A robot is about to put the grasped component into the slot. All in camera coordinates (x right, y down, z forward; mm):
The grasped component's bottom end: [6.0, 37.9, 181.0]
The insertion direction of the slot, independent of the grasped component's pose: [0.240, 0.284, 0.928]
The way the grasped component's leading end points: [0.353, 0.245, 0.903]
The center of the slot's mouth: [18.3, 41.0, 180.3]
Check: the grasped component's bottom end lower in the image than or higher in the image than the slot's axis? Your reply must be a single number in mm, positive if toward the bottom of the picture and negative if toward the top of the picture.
-3.2

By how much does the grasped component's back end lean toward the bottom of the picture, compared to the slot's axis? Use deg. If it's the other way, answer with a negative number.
2

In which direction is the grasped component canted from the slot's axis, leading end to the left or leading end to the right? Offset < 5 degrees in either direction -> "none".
Right

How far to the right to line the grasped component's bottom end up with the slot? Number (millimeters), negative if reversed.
11.9
